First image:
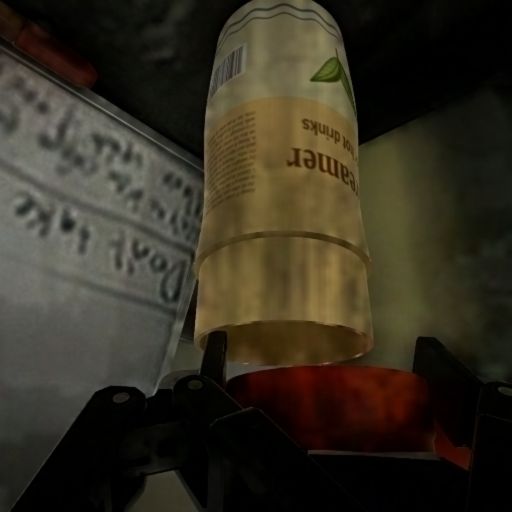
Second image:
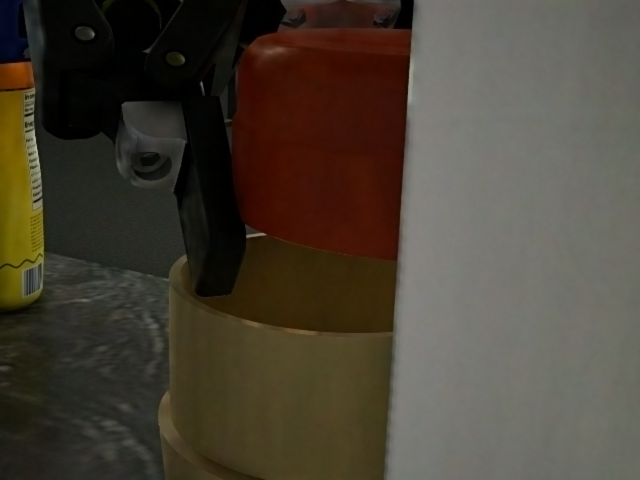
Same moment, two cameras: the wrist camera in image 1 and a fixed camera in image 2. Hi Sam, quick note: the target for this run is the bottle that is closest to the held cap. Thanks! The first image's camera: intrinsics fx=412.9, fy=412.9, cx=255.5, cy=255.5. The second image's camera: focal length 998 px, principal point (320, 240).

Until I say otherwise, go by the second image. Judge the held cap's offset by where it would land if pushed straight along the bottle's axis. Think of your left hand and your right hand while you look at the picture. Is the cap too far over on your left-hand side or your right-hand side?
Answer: It's too far over on the right-hand side.

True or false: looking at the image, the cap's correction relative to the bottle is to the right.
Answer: False

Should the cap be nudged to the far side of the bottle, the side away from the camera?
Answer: No

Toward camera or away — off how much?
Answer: 3.5 mm away from the camera.

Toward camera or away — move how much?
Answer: 3.5 mm toward the camera.
